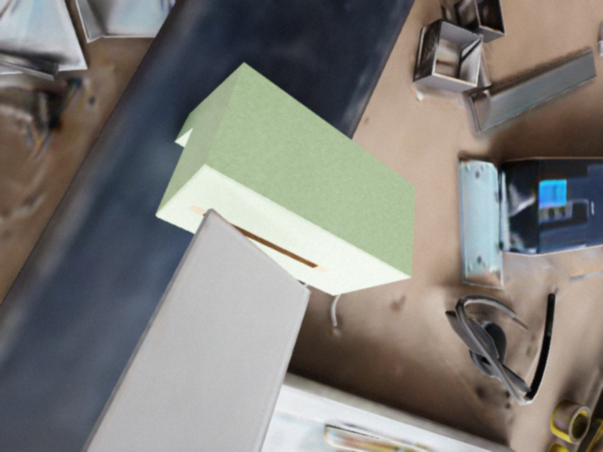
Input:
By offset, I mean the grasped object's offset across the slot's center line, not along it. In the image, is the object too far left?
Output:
No
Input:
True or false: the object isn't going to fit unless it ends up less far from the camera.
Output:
False
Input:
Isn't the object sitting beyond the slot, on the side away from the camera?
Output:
No
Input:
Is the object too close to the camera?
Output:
Yes.
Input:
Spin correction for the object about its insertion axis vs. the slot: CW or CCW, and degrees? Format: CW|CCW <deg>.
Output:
CCW 14.4
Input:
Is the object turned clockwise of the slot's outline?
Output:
Yes.
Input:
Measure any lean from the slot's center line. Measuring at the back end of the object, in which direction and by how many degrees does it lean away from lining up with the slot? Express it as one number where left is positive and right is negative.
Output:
+6.7°
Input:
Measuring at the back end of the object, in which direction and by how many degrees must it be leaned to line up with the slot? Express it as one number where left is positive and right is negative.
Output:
-6.7°
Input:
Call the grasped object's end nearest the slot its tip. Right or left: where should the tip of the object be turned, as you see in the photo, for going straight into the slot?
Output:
left
